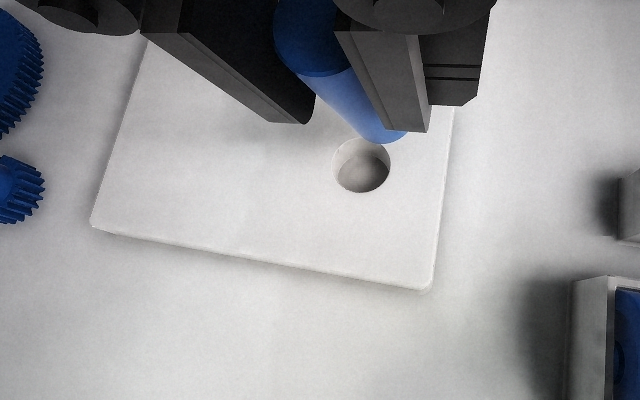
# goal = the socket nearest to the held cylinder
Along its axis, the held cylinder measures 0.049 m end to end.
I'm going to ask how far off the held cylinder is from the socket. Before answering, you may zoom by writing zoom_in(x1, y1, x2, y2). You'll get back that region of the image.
zoom_in(170, 0, 470, 300)
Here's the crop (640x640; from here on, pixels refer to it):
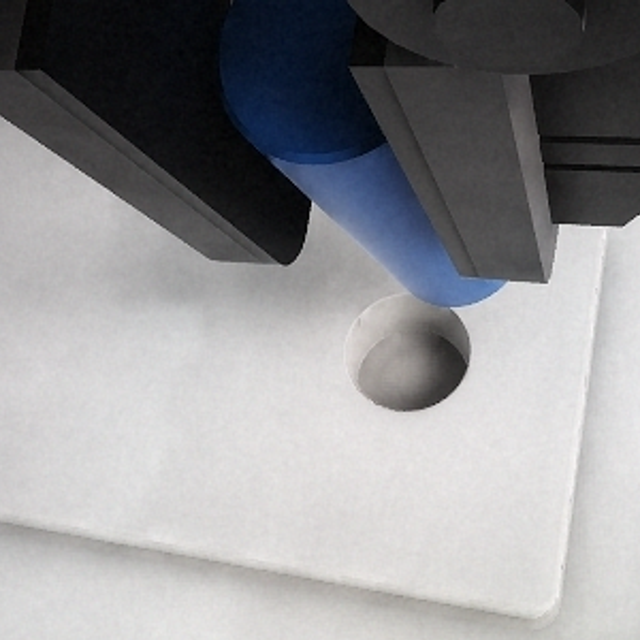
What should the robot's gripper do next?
Tilt the held cylinder's top 10° right and 11° away from the camera, pivoting on its bottom. Move the held cylinder 7.5 mm left and 5.7 mm towards the camera. Then push it straight in.
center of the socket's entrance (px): (407, 351)
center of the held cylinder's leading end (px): (456, 239)
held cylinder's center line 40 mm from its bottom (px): (363, 98)
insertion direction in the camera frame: [0.16, 0.27, 0.95]
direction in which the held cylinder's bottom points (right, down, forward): [0.31, 0.07, 0.95]
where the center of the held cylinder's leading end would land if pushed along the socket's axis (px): (457, 306)
